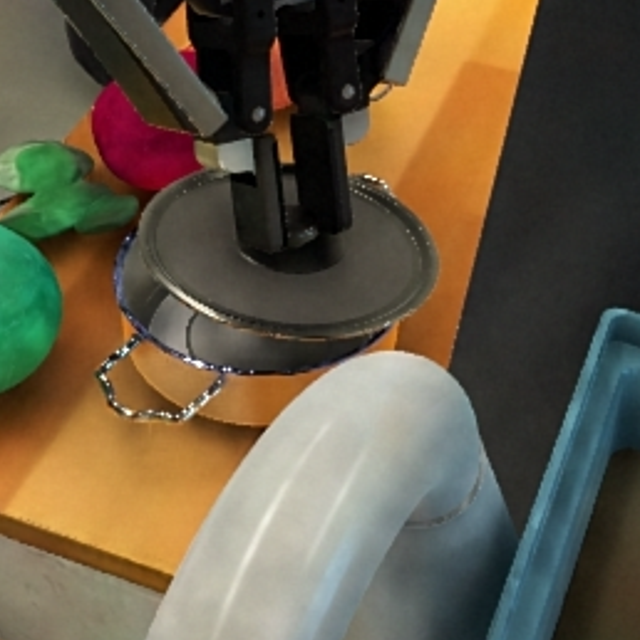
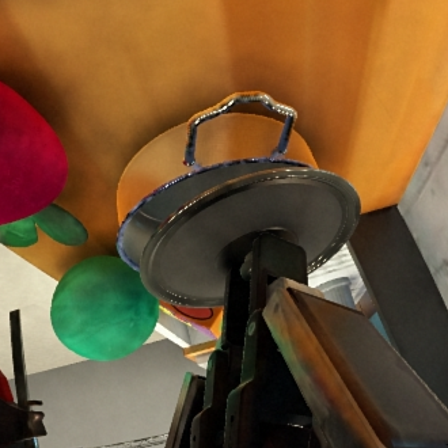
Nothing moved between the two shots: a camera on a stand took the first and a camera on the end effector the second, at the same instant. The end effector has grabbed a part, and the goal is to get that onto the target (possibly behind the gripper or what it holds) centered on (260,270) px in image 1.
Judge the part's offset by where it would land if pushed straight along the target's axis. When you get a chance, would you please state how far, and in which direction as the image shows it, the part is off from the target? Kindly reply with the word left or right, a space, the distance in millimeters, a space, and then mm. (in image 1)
right 8.5 mm
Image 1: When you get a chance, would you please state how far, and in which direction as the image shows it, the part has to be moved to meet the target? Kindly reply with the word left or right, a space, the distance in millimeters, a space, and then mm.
left 8.5 mm
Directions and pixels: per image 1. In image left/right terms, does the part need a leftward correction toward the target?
Yes
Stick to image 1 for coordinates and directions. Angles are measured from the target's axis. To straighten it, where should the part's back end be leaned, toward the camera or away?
It should be leaned toward the camera.
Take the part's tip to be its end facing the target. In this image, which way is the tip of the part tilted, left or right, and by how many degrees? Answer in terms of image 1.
Left, 5 degrees
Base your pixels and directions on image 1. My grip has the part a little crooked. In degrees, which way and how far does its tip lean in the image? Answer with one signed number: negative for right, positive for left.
5°
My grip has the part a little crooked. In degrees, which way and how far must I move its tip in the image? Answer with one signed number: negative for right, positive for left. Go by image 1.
-5°
